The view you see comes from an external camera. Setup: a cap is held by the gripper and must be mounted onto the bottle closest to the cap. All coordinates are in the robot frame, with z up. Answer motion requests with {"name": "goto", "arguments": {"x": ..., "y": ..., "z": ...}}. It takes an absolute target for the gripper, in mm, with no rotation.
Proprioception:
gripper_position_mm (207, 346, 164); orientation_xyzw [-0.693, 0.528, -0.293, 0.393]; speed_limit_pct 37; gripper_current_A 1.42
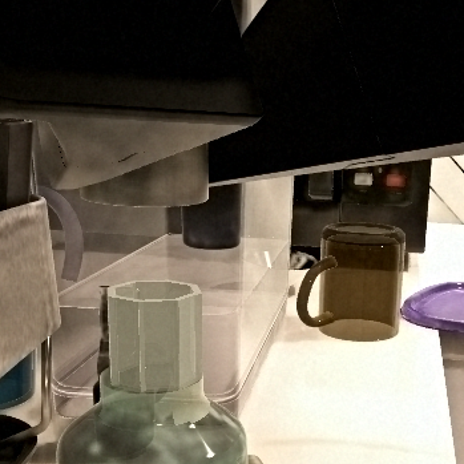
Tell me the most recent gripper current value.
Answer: 1.42 A

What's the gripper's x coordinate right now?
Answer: 207

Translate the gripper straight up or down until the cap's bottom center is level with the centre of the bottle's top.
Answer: {"name": "goto", "arguments": {"x": 207, "y": 346, "z": 147}}

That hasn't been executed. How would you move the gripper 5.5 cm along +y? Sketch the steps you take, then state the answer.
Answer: Now at (207, 346, 164)
Move by (0, 55, 0)
x: 207 + 0 = 207
y: 346 + 55 = 401
z: 164 + 0 = 164
Final answer: {"name": "goto", "arguments": {"x": 207, "y": 401, "z": 164}}
